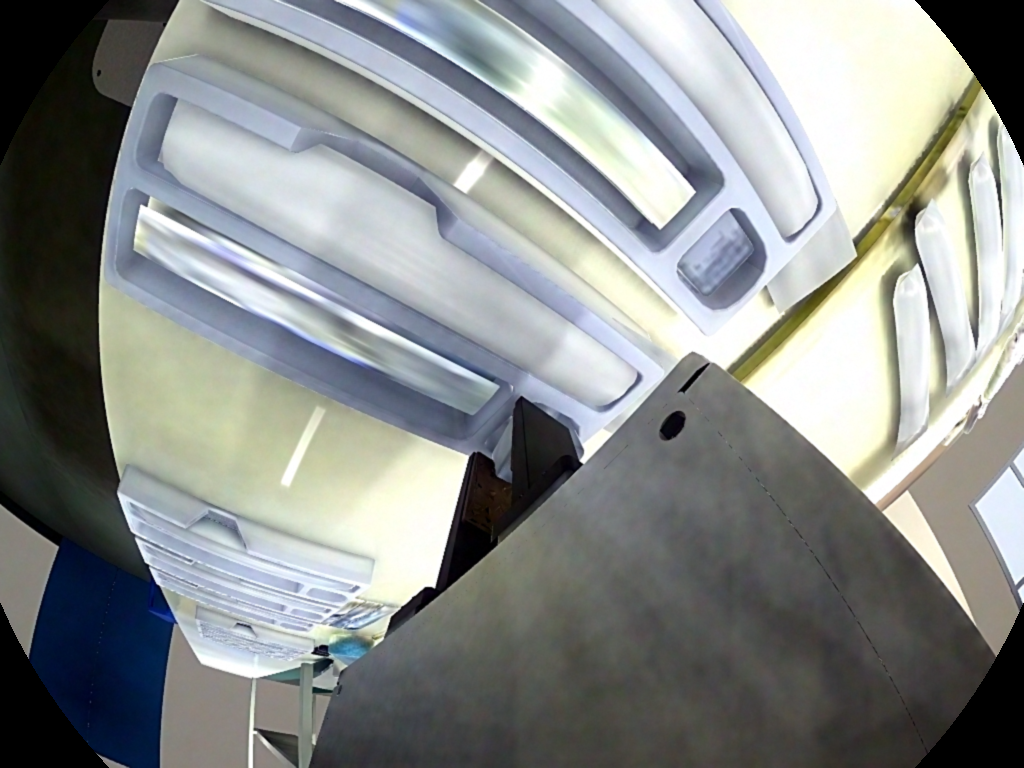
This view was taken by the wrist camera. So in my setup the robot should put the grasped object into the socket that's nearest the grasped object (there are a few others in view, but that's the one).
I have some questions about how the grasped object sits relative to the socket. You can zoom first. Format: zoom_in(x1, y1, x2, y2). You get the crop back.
zoom_in(430, 350, 630, 550)
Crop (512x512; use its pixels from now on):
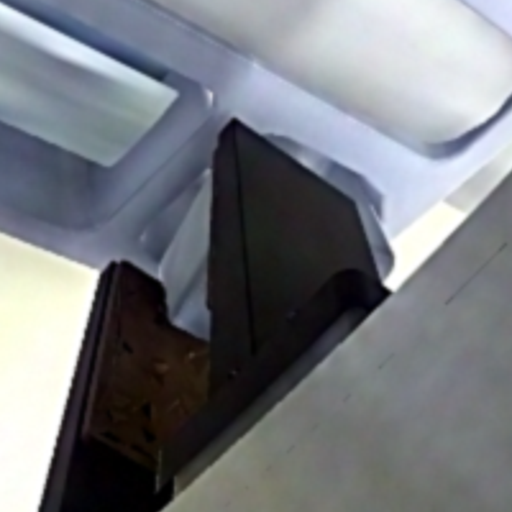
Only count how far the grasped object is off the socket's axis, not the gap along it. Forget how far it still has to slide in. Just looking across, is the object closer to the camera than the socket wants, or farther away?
closer
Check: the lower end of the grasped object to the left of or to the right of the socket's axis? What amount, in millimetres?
left, 0.4 mm
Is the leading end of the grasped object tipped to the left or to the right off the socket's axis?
left
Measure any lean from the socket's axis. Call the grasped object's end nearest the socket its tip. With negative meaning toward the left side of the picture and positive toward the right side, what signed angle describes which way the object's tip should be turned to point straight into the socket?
+3°
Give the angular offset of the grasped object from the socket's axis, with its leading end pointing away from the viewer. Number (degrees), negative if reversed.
11
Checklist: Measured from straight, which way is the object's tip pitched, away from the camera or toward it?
The tip is pitched 11° away from the camera.
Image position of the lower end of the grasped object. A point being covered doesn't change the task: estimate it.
(264, 234)
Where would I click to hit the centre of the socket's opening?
(264, 224)
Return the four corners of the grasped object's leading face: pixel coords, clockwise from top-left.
(218, 149), (375, 199), (304, 307), (153, 268)
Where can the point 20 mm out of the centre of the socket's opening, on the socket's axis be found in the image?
(284, 312)
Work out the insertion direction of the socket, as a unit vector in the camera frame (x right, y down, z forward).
[-0.13, -0.65, 0.74]
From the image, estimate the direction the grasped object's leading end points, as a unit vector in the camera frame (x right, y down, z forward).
[-0.14, -0.49, 0.86]
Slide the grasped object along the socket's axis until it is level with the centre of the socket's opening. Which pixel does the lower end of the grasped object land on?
(260, 215)
